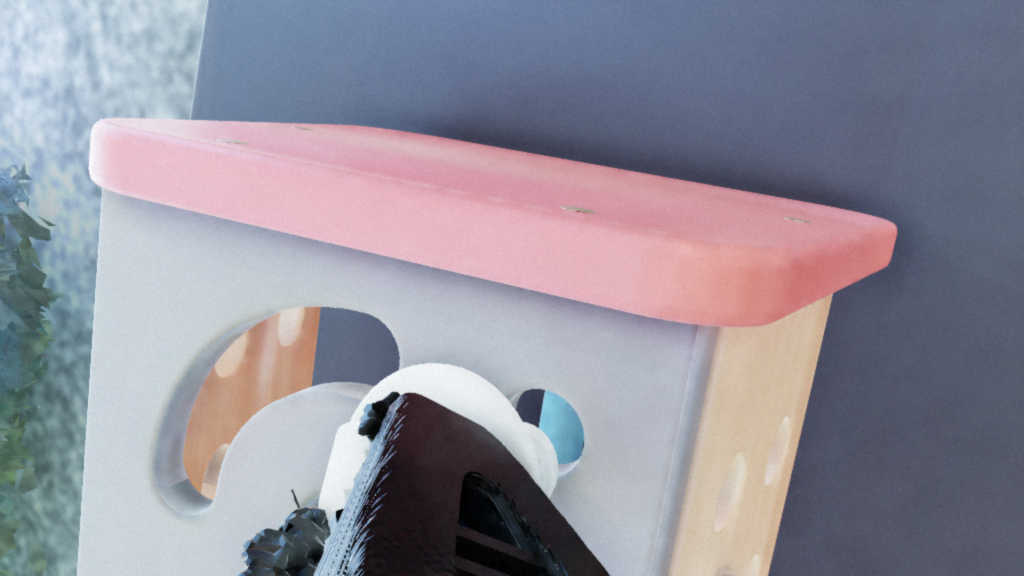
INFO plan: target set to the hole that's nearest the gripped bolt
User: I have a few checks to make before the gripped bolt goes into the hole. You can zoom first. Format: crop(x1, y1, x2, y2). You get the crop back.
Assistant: crop(420, 300, 680, 560)
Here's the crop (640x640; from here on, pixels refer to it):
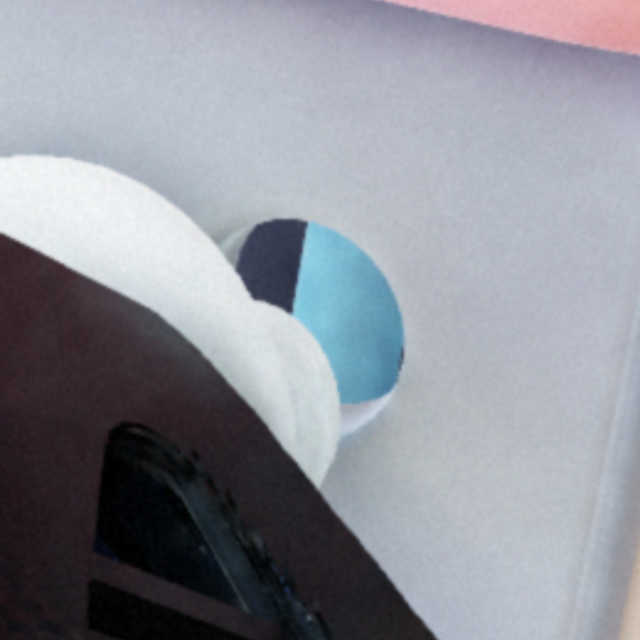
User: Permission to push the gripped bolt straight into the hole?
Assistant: No. Swing the gripped bolt's back end 11° right and 10° toward the bottom of the picture, pivoting on its leading end. Move the gripped bolt 3.3 mm toward the top of the picture. Then guide it straight in.
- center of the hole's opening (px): [292, 333]
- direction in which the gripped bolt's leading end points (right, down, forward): [0.54, 0.06, 0.84]
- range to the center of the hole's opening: 15.4 cm
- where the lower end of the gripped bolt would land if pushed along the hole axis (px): [292, 380]
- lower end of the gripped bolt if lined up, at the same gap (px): [261, 357]
